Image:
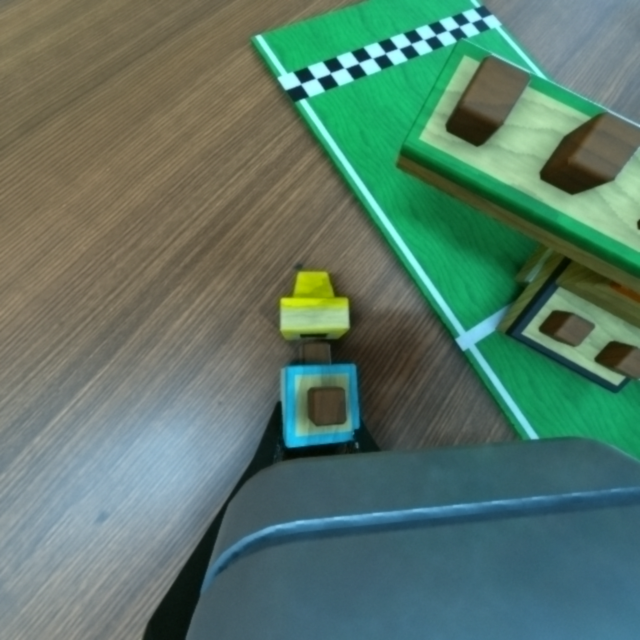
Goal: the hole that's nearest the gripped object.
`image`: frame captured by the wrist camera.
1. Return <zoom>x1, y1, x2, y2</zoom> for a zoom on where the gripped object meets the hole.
<zoom>250, 290, 400, 440</zoom>
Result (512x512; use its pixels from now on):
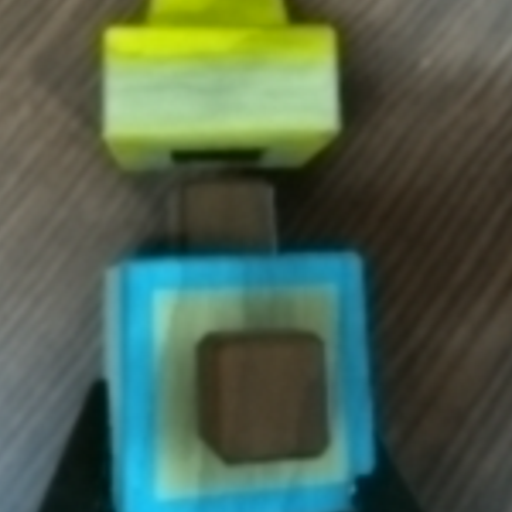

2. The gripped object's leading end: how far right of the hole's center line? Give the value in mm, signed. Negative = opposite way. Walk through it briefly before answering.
Leading end at [218, 181], hole at [217, 155]
Gap along the axis ≈ 4.0 mm
Pushed straight in, it lands at [218, 155]
Its miss has a component of 0.5 px right
Scale that way ≈ 6.68 px/mm
Offset = 0.5 / 6.68 = 0.1 mm
Final answer: 0.1

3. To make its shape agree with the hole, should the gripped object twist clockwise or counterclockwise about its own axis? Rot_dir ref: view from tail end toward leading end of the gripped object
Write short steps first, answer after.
Across its leading end, its midline runs from [173, 182] to [262, 181]
Matched to the hole, that would run from [173, 182] to [264, 180]
So it's rolled about 9° clockwise
Final answer: counterclockwise

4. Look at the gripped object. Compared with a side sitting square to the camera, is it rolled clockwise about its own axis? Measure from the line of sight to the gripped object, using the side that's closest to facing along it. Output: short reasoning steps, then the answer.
Across its leading end, its midline runs from [173, 182] to [262, 181]
Square to the camera, that would run from [173, 183] to [264, 180]
So it's rolled about 12° clockwise
Final answer: yes
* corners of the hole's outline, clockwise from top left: [170, 149], [269, 147], [259, 161], [170, 162]
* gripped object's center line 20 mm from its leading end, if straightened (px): [222, 321]
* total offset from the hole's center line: 0.8 mm
